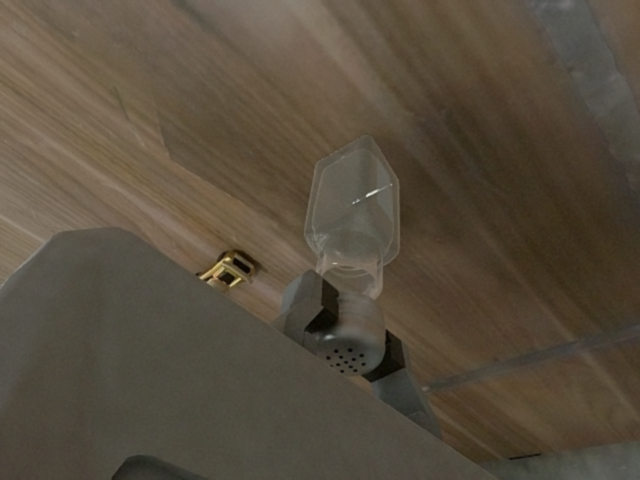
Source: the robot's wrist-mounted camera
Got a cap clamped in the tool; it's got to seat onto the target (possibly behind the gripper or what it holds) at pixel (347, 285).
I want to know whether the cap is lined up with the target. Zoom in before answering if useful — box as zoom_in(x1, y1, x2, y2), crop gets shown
zoom_in(300, 220, 480, 400)
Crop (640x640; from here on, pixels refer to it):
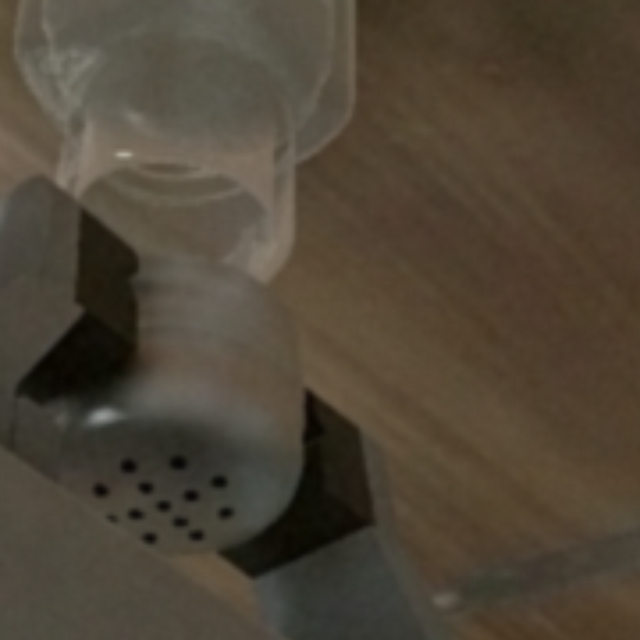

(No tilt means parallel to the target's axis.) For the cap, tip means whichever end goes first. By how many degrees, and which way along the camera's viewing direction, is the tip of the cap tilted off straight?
6° away from the camera

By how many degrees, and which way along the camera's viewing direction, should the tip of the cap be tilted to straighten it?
6° toward the camera

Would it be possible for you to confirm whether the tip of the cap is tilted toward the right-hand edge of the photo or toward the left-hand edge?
It is tilted toward the left-hand edge.

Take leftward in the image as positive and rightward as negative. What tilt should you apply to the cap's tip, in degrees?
-3°

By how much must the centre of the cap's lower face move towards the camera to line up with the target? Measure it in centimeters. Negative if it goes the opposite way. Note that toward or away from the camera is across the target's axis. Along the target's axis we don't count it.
1.1

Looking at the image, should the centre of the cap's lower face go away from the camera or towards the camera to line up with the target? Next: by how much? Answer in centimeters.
towards, 1.1 cm
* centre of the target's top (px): [170, 233]
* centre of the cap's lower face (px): [165, 348]
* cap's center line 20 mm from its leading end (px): [163, 486]
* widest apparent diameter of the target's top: 244 px
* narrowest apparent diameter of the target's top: 160 px
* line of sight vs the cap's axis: 49°
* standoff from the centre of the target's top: 0.9 cm
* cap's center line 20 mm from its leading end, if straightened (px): [153, 495]
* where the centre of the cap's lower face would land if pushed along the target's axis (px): [170, 290]
